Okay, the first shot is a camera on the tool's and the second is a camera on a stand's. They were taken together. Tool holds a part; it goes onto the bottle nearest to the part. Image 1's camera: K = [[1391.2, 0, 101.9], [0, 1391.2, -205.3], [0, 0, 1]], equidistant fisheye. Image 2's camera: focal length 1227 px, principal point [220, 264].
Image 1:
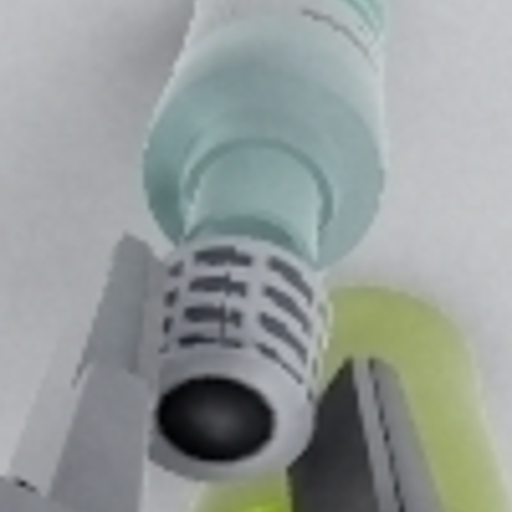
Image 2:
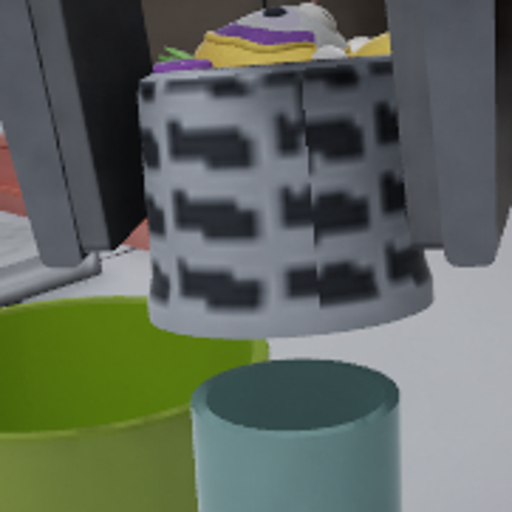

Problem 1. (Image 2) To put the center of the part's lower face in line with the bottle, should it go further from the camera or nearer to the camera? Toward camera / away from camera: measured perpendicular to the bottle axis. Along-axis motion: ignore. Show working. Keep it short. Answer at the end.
Image 2: leading end at [290, 305], bottle at [294, 394]
Image 1: leading end at [234, 313], bottle at [245, 267]
Let g be the gap along the axis, d the offset away from image 2's camera, and s the offset to the right in image 2
s ≈ 0.0 mm
In image 2 it looks 8.6 mm out along the axis: 0.93 g + 0.38 d = 8.6
In image 1 it looks 6.9 mm out along the axis: 0.5 g + 0.87 d - 0.05 s = 6.9
Solving: g = 7.9 mm, d = 3.4 mm
Answer: nearer
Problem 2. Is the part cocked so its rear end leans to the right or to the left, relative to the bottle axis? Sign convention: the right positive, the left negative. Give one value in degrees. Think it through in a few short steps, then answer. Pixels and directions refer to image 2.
Leading end at [290, 305]
20 mm back along its center line: [274, 98]
If it were straight, that would be at [281, 100]
The difference has a component of 6.7 px to the left
At about 10.76 px/mm, that's 6.7 / 10.76 = 0.6 mm
Its rear end leans asin(0.6 / 20) = 2° that way, so its leading end points to the right
Answer: -2
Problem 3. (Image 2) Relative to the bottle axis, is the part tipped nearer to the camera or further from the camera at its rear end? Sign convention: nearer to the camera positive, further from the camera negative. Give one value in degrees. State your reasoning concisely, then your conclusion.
If it were straight, the part would be seen about 72° from end-on
It's seen about 78° from end-on
Its rear end leans 78 - 72 = 6° further from the camera, so its leading end points nearer to the camera
Answer: -6
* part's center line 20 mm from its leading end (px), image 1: [218, 404]
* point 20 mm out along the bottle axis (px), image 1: [230, 338]
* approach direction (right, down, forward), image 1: [0.19, -0.17, 0.97]
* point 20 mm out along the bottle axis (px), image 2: [285, 191]
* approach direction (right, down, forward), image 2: [0.06, 0.96, 0.27]
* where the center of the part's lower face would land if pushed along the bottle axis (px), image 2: [294, 381]
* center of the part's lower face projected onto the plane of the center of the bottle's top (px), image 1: [239, 286]
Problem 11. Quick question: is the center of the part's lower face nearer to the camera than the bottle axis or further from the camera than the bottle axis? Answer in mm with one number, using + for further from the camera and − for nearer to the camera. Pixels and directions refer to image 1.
+3.4
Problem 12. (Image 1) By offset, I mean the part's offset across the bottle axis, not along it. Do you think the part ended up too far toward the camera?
No
